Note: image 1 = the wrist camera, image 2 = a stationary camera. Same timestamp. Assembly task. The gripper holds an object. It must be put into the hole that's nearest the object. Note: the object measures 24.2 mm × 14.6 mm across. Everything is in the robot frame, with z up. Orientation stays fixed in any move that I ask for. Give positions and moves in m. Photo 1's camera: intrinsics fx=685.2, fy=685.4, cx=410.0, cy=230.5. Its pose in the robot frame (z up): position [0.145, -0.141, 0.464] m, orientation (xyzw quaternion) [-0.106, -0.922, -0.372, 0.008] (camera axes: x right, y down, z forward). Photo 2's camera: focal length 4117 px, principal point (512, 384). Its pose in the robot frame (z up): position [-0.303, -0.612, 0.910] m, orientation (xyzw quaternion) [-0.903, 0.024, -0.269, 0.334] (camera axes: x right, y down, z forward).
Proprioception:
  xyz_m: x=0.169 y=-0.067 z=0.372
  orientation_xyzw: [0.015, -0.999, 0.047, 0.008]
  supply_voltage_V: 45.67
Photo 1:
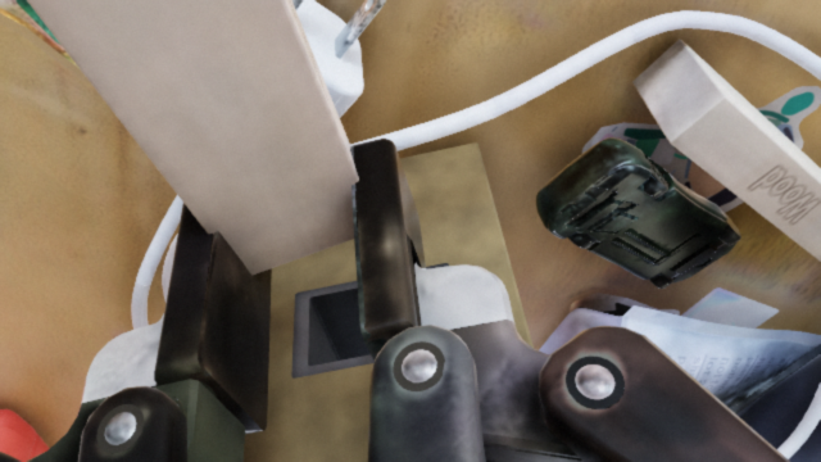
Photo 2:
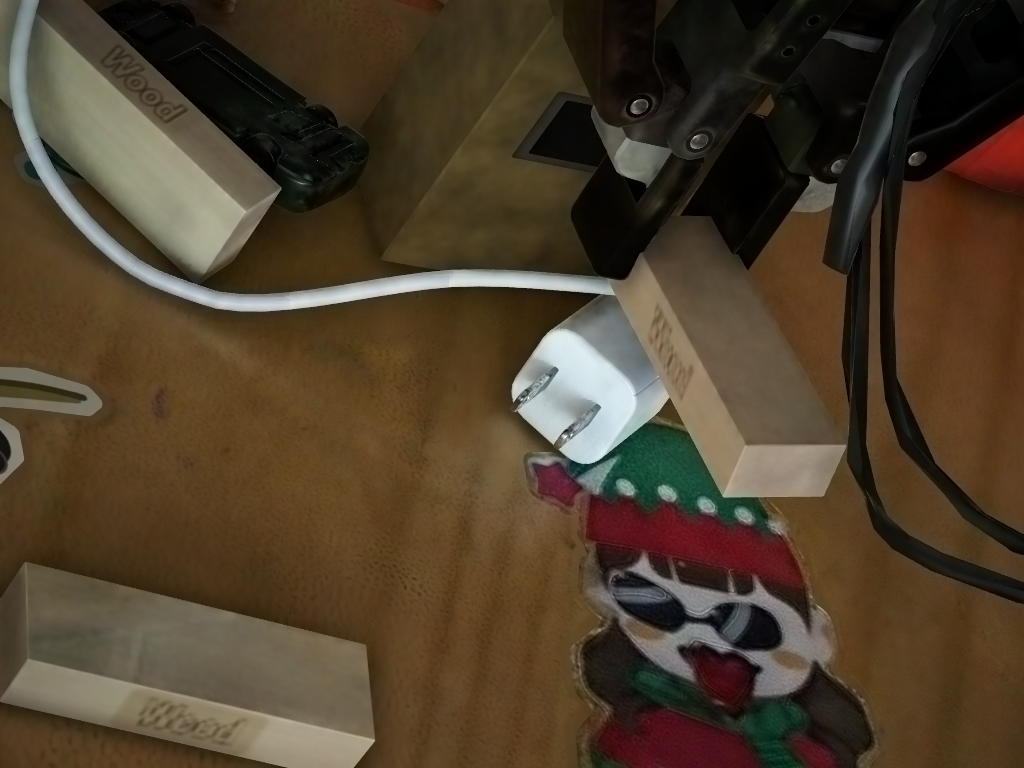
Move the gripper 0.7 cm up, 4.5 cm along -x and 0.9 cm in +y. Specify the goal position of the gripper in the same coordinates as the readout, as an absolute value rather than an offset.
x=0.124 y=-0.058 z=0.379
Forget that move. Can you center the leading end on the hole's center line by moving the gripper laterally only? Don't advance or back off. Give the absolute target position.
x=0.164 y=-0.067 z=0.370
